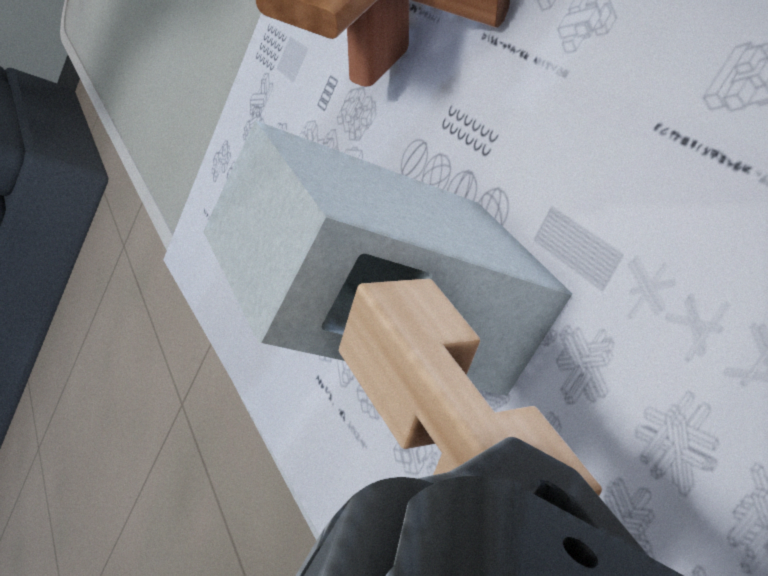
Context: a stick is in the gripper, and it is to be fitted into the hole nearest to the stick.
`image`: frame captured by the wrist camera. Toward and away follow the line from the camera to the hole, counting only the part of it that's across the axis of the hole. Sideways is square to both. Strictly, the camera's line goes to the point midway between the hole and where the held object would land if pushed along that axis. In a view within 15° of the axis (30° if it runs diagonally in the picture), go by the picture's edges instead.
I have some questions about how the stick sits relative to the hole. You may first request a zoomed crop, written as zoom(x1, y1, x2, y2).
zoom(190, 200, 540, 550)
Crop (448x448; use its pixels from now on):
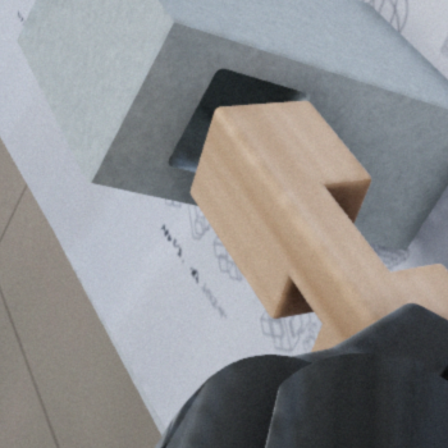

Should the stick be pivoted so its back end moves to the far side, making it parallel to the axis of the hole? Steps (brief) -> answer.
Leading end at (248, 145)
30 mm back along its center line: (336, 266)
If it were straight, that would be at (325, 254)
The difference has a component of 17.1 px to the far side
At about 4.43 px/mm, that's 17.1 / 4.43 = 3.9 mm
Its back end leans asin(3.9 / 30) = 7° that way, so its leading end points to the near side
=> No

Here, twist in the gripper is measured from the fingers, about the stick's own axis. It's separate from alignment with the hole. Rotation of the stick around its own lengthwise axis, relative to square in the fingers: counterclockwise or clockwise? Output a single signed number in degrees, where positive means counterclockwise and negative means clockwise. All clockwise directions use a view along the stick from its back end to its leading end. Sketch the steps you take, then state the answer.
Across its leading end, its midline runs from (199, 149) to (294, 141)
Square in the fingers, that would run from (204, 138) to (288, 152)
So it's rolled about 15° counterclockwise
=> 15

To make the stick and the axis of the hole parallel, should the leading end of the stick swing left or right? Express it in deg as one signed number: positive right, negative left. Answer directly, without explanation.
0

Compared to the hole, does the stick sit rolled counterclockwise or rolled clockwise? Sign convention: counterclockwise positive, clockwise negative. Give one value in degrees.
16

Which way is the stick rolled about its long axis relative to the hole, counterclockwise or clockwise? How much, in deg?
Counterclockwise, 16°

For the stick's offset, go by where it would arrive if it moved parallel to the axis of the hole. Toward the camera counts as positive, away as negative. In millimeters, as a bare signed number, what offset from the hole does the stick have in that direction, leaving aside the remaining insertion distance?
1.7

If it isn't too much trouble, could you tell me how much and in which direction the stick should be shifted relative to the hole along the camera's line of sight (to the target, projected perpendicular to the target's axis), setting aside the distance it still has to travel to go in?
1.7 mm away from the camera
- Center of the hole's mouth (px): (239, 129)
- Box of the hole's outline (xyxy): [165, 66, 312, 187]
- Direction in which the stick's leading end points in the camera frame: [-0.45, -0.59, 0.67]
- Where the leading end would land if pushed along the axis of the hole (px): (233, 125)
